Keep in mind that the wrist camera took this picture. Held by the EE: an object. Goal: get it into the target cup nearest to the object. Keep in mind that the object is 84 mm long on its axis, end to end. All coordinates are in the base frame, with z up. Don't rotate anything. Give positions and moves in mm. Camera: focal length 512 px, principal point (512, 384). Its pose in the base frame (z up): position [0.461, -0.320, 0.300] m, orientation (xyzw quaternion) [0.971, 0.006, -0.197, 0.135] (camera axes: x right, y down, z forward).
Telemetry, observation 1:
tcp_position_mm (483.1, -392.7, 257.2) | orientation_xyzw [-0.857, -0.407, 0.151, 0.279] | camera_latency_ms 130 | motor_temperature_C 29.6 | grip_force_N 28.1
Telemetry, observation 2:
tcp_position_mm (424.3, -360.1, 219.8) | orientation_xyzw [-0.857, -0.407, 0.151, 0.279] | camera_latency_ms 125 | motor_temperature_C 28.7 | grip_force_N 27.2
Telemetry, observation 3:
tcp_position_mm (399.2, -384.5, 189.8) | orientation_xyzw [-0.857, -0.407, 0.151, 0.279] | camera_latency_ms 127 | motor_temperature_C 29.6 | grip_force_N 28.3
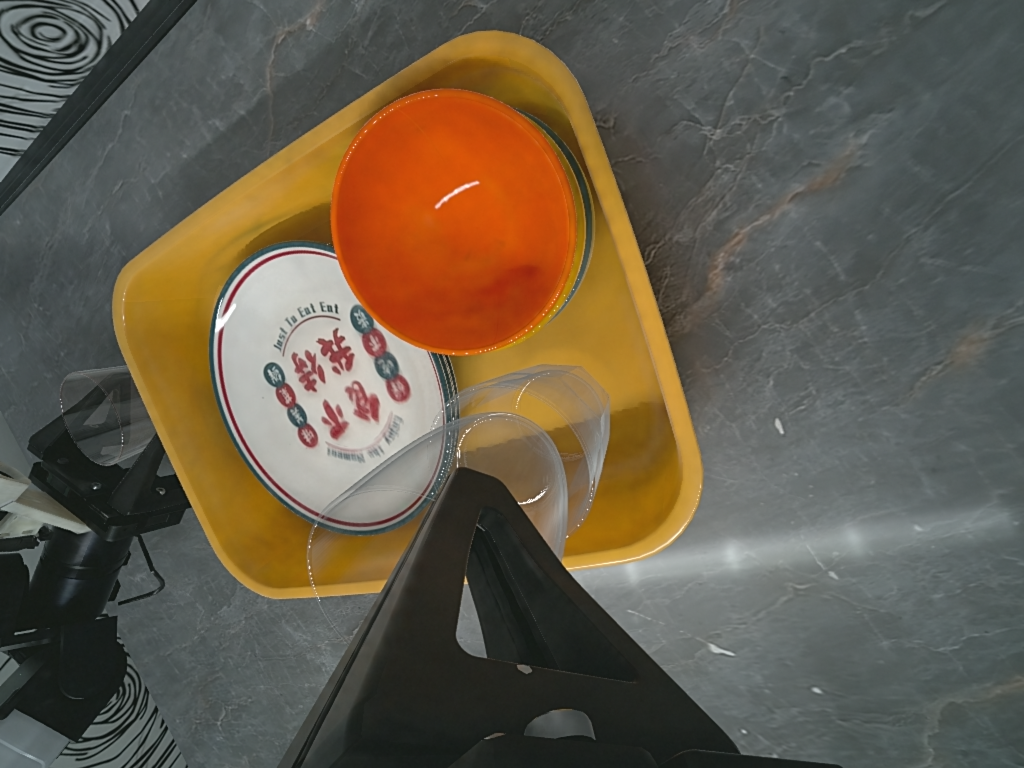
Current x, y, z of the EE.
(399.2, -384.5, 189.8)

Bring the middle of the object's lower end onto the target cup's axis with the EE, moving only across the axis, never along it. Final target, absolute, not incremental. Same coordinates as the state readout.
(392.5, -394.4, 189.8)

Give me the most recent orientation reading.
[-0.857, -0.407, 0.151, 0.279]
